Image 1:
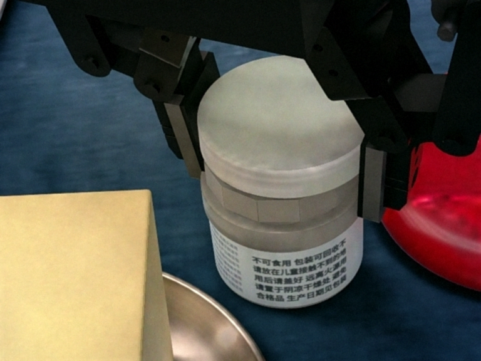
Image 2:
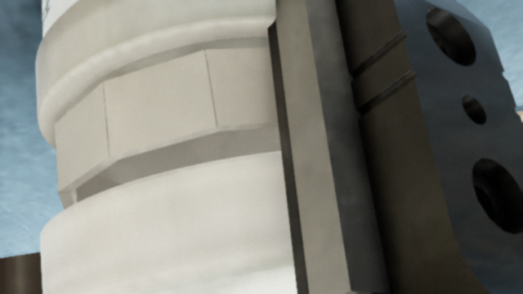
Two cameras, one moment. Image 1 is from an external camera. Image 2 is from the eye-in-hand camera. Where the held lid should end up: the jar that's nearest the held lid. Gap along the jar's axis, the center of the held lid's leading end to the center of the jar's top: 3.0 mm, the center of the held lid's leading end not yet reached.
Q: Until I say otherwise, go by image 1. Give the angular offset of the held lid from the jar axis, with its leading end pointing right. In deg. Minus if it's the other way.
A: -0.7
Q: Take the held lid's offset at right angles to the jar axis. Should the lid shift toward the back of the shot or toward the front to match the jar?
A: Toward the front
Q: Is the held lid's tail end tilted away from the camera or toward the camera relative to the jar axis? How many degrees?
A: 0.5° away
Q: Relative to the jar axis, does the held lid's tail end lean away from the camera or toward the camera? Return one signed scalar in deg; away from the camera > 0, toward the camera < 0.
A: +0.5
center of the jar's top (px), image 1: (281, 147)
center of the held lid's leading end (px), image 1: (288, 137)
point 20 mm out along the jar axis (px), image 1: (277, 95)
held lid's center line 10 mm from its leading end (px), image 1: (287, 111)
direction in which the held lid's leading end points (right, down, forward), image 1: [0.06, 0.73, 0.68]
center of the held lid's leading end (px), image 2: (239, 214)
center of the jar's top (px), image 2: (233, 189)
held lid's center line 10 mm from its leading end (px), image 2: (252, 286)
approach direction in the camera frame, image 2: [-0.17, -0.93, 0.33]
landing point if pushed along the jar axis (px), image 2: (236, 193)
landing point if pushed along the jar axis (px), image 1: (289, 145)
